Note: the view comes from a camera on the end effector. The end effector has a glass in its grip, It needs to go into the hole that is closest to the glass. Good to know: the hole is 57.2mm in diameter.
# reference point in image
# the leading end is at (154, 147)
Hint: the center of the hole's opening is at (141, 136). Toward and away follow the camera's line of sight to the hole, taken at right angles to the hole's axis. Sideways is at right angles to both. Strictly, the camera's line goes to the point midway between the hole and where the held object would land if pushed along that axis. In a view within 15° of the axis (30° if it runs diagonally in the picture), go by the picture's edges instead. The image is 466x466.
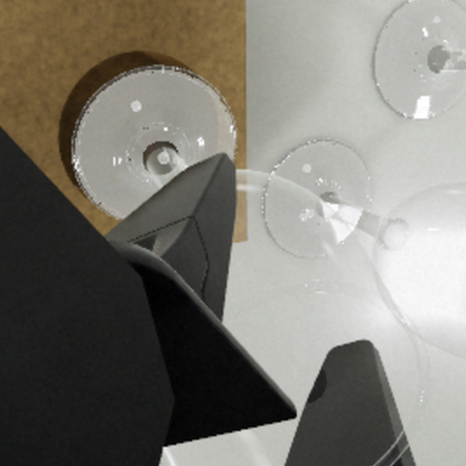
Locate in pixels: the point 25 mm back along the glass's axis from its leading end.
(168, 174)
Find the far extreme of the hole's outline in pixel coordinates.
(208, 171)
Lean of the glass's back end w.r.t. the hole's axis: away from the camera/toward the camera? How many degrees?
1° toward
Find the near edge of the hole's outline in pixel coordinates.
(67, 97)
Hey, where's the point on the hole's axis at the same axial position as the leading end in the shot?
(148, 139)
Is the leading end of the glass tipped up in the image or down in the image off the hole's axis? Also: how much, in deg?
12° up
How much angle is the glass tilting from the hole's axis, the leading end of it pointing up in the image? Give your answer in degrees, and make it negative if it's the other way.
12
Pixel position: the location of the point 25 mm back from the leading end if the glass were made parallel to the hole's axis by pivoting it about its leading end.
(178, 159)
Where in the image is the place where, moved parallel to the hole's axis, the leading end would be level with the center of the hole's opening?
(147, 143)
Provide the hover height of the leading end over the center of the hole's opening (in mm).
9.0
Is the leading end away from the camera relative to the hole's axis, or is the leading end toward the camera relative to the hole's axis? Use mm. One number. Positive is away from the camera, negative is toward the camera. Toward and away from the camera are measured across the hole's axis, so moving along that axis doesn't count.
3.2
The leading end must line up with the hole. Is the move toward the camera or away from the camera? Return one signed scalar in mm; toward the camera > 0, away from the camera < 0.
3.2
